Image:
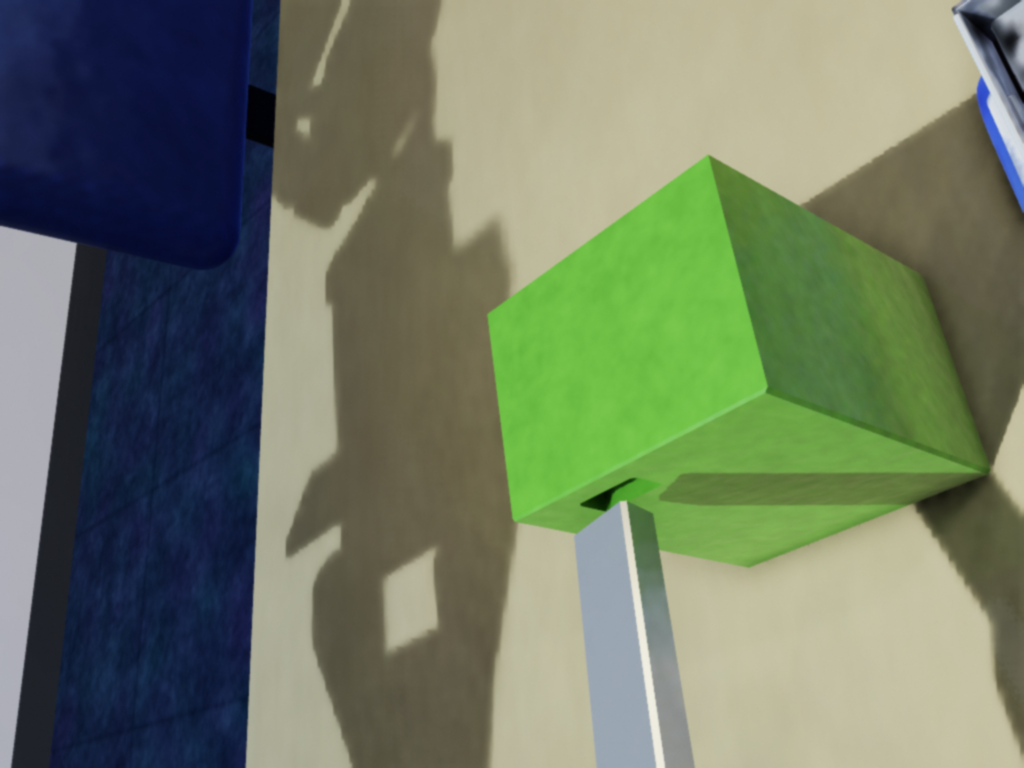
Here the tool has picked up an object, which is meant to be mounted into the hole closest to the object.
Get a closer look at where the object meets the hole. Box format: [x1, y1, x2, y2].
[430, 238, 960, 768]
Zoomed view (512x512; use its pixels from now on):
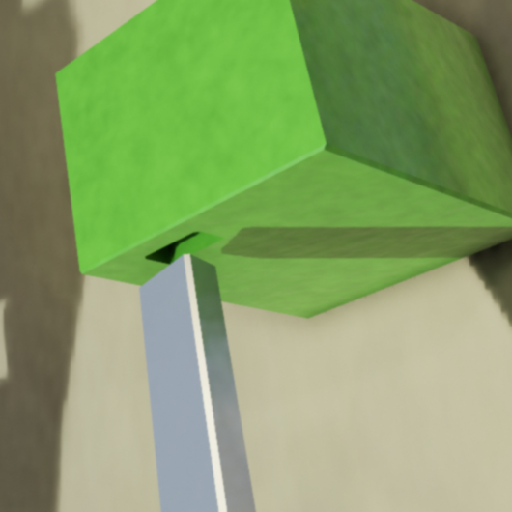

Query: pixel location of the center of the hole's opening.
(183, 248)

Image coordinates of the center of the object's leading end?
(175, 278)

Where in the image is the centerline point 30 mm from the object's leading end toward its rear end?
(198, 459)

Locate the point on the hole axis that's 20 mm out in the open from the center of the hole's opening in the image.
(204, 370)

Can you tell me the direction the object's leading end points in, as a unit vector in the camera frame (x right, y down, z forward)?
[-0.04, -0.71, 0.70]

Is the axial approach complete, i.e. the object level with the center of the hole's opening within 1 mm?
no

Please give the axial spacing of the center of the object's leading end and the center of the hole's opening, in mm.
7 mm

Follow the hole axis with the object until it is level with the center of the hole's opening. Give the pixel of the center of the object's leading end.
(168, 238)

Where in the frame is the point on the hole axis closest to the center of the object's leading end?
(190, 286)

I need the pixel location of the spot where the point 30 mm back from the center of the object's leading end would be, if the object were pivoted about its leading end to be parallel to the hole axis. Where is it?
(209, 479)

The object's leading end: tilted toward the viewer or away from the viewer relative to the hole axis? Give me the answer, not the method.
away

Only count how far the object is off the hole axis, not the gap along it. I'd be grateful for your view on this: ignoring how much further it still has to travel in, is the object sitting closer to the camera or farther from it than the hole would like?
closer

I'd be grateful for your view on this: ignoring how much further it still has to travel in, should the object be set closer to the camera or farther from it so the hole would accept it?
farther

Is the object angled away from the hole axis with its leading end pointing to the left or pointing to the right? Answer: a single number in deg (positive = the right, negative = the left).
2

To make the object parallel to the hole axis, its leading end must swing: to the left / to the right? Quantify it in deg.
left, 2 degrees

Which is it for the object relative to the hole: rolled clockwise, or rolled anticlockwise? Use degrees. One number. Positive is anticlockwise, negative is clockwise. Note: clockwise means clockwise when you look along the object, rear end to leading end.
1

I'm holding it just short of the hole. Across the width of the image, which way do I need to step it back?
To the right.

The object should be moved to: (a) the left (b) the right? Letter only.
b
